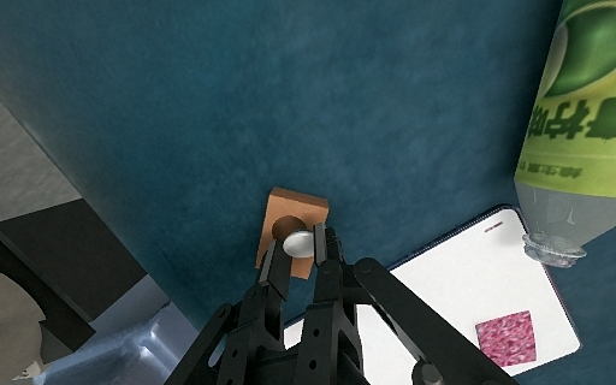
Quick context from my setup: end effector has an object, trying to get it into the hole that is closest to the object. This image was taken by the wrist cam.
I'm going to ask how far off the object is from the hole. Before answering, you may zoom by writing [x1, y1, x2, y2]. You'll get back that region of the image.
[220, 170, 350, 300]
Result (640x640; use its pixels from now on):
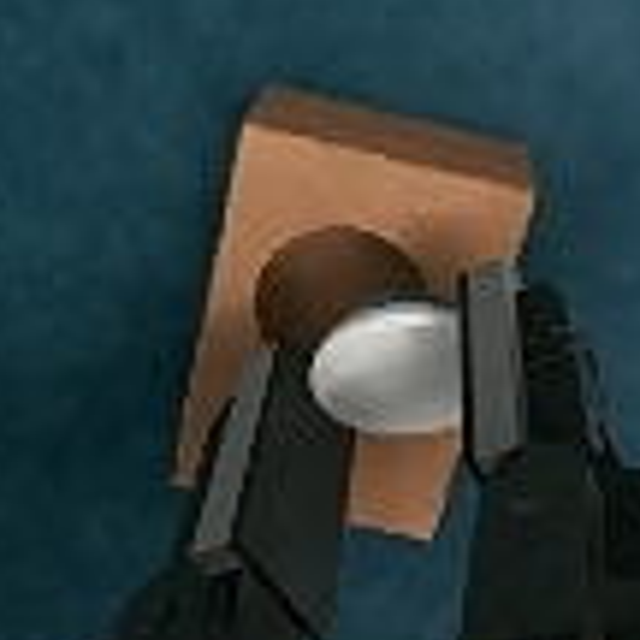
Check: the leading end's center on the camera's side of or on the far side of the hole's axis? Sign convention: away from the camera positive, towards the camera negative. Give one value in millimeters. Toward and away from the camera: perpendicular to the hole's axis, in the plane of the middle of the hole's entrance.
-5.8
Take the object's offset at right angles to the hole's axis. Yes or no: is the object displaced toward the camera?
Yes
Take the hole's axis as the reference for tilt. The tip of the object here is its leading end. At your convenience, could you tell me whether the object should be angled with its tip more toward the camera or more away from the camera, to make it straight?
Away
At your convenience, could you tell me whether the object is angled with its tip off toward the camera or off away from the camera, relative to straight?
Toward
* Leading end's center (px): [404, 331]
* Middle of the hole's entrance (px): [341, 307]
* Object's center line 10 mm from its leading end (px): [408, 387]
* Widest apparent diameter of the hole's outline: 175 px
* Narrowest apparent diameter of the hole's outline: 155 px
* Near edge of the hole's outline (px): [352, 227]
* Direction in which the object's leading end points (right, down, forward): [-0.08, -0.64, 0.76]
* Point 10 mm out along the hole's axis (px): [334, 337]
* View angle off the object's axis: 53°
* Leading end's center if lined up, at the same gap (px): [330, 354]
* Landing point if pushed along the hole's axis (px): [408, 285]
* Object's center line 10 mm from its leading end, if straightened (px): [401, 367]
